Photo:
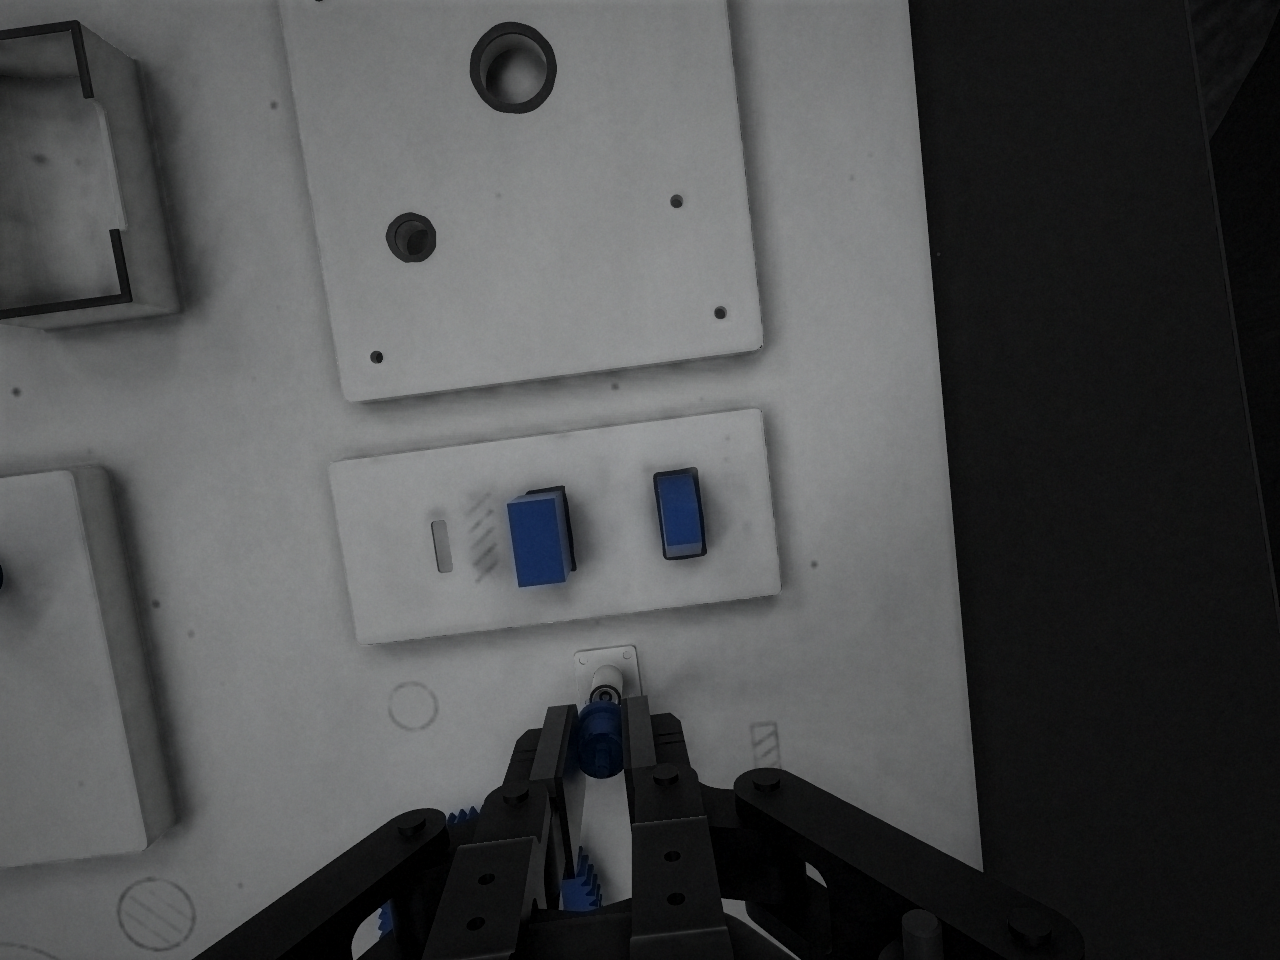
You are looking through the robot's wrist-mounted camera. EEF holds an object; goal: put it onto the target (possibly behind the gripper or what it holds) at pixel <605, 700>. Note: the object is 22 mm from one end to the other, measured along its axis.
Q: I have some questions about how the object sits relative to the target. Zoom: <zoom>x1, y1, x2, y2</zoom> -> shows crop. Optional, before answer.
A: <zoom>500, 620, 650, 770</zoom>
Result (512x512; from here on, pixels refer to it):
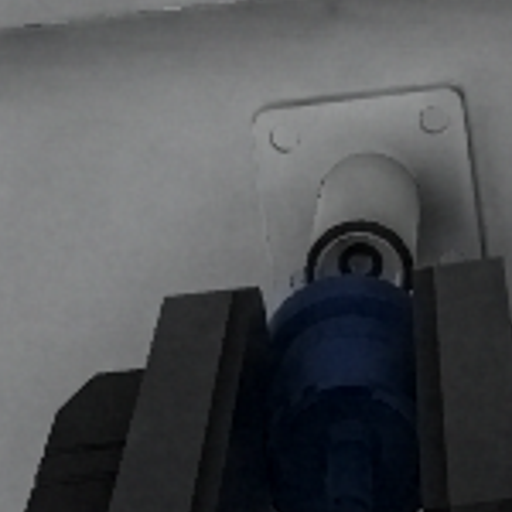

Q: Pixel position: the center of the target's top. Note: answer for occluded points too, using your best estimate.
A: (359, 275)

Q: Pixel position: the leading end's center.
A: (350, 355)

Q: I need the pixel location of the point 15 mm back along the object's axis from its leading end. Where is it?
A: (348, 466)

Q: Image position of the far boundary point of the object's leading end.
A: (339, 438)

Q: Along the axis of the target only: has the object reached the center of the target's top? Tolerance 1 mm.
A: No

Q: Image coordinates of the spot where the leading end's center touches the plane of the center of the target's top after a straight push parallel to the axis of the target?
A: (353, 331)

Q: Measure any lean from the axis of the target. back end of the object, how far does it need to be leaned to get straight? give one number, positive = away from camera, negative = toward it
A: -5°

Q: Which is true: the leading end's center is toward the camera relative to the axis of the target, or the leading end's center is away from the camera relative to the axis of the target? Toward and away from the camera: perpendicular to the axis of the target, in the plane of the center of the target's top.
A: Away

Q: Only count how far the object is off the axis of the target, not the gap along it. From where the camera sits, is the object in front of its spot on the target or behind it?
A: behind

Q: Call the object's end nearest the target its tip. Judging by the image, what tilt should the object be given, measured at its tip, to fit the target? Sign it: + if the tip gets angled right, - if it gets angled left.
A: 3°

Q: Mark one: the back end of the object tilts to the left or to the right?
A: right
